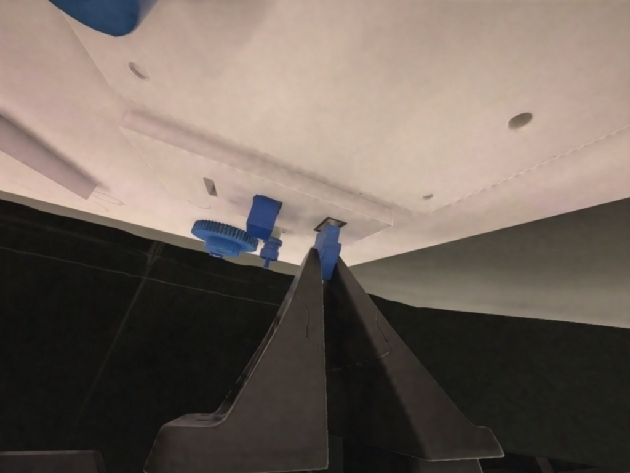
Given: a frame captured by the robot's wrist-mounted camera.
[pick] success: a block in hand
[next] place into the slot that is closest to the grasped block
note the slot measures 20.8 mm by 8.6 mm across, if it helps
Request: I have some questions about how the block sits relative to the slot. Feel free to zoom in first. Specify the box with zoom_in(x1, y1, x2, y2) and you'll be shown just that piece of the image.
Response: zoom_in(270, 200, 370, 300)
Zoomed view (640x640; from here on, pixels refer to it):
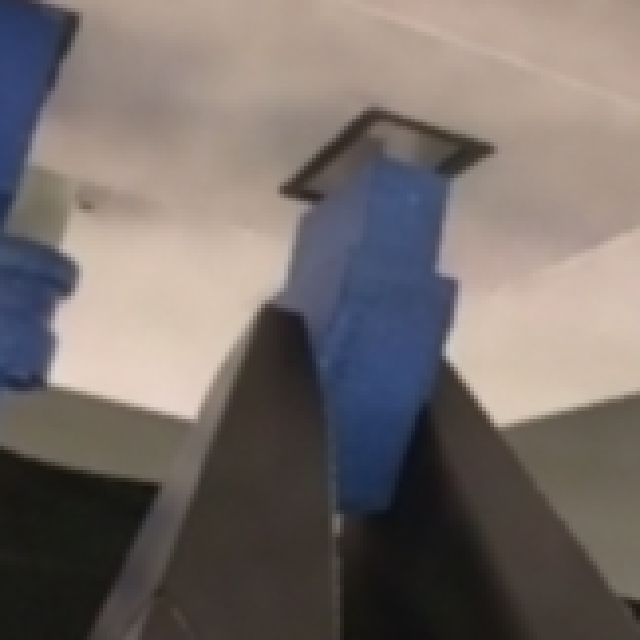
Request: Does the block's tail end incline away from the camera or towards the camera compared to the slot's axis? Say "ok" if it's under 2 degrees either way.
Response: ok
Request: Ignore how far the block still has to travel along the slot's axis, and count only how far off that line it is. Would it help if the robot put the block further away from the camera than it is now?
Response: Yes
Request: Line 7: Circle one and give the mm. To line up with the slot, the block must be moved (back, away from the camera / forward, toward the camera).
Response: Back, away from the camera, 4 mm
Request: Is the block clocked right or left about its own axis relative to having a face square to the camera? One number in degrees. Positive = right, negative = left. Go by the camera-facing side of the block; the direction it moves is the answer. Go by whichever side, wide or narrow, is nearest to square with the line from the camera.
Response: 20
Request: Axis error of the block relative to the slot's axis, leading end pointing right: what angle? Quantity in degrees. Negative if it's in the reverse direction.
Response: 0
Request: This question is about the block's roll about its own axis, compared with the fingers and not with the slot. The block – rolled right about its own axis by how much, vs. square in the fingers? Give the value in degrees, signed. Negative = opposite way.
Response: 0
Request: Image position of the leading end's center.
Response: [369, 198]
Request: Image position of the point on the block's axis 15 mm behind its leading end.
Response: [339, 364]
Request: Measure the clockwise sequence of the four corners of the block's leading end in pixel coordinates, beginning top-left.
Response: [298, 217], [379, 153], [452, 178], [361, 236]
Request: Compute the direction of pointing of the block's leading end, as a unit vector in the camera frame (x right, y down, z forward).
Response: [0.19, -0.92, 0.33]
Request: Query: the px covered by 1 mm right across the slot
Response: 10.9
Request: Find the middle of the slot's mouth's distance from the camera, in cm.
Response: 11.1 cm
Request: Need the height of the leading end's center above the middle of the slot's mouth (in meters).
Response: 0.004 m
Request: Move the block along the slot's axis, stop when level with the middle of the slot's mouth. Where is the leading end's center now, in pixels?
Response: [377, 153]
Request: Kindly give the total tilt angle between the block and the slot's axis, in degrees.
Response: 1 degree
